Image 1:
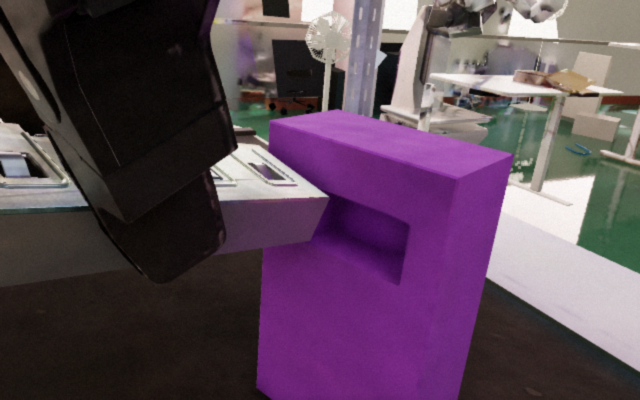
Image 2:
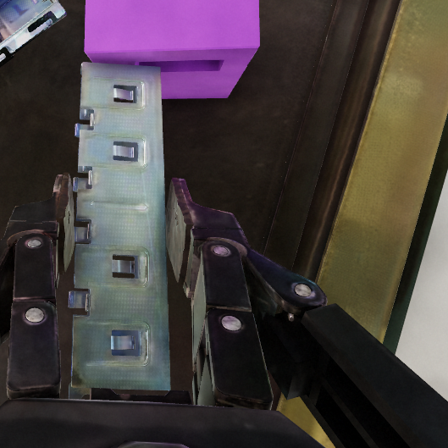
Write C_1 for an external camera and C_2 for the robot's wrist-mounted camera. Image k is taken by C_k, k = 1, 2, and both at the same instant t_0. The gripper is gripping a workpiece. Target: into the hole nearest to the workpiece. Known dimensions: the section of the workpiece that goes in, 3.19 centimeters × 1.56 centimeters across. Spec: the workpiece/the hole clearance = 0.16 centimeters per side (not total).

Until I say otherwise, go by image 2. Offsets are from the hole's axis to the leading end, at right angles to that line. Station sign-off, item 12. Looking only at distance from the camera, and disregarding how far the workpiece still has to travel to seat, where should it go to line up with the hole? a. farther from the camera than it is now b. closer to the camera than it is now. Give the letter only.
a
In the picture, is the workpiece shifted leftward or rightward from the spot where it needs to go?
It's shifted leftward.
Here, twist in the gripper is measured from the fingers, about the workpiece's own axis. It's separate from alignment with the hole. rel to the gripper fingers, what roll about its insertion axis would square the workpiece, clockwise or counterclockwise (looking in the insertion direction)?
counterclockwise
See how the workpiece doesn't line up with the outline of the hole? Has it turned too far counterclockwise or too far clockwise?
clockwise
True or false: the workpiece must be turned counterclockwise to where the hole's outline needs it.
True
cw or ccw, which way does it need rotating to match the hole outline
ccw
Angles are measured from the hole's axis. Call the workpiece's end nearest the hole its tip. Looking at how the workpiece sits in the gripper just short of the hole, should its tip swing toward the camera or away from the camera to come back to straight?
Its tip should swing 12° toward the camera.
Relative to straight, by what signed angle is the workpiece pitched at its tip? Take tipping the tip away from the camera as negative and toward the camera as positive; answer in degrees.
-12°
